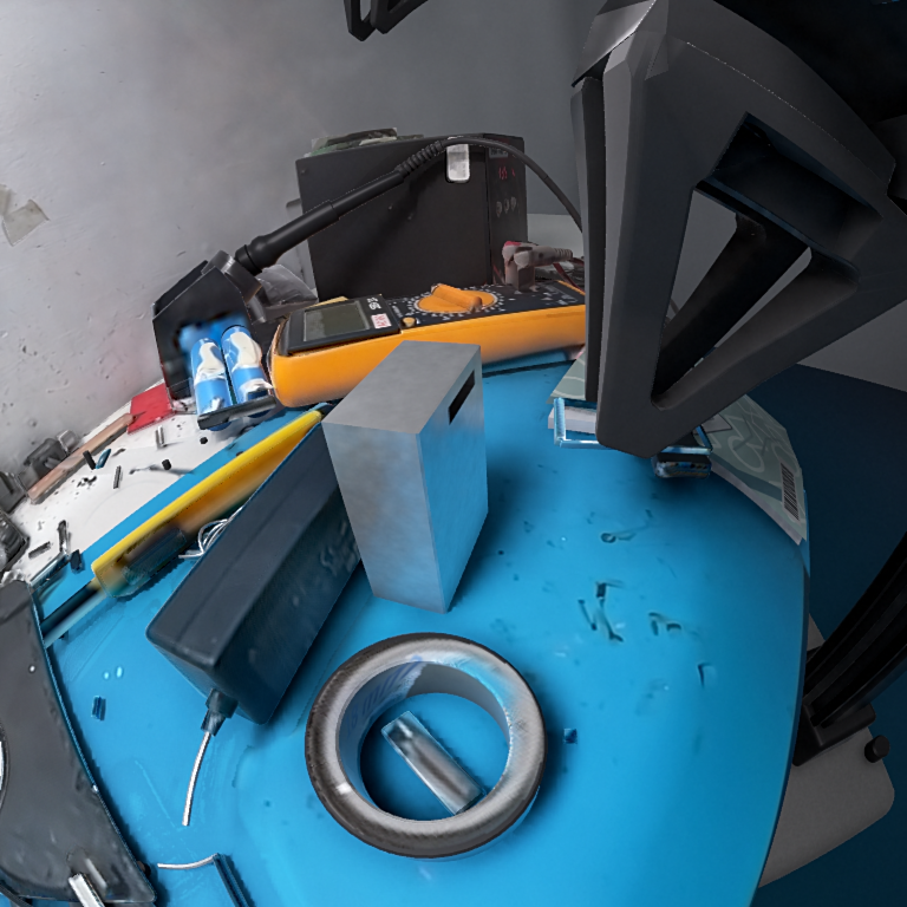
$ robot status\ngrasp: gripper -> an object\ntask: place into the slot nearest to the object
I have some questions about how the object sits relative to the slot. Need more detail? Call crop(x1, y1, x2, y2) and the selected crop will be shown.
crop(350, 190, 810, 650)
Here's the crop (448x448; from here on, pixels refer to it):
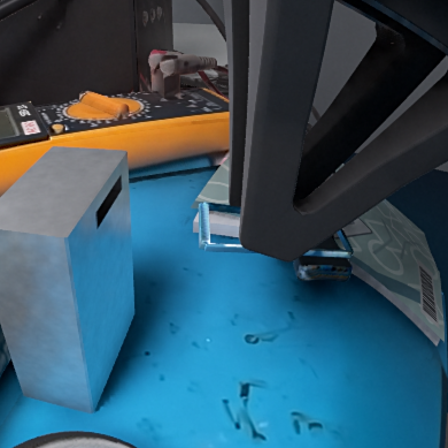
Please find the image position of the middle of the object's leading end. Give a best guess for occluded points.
(199, 224)
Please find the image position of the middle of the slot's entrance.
(109, 200)
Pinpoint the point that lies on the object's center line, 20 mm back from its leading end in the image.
(277, 236)
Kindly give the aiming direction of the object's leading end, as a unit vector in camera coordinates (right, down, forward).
[-0.99, -0.13, 0.08]
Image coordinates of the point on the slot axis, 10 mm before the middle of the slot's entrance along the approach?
(147, 204)
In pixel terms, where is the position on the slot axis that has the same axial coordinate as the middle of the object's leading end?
(201, 210)
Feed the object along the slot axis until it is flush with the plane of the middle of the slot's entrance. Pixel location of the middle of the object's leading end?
(105, 213)
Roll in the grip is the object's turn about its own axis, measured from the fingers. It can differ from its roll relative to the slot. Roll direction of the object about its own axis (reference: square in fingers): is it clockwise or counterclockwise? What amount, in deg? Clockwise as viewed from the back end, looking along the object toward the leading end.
8° counterclockwise
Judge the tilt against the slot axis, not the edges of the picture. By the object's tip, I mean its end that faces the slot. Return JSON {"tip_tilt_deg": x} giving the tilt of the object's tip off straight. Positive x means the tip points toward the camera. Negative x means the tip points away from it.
{"tip_tilt_deg": 13}
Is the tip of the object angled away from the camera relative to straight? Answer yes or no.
no
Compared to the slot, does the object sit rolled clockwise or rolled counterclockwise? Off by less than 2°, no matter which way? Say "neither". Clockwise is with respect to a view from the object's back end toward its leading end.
Counterclockwise
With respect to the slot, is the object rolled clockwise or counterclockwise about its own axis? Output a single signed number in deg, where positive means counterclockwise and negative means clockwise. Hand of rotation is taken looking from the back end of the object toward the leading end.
7
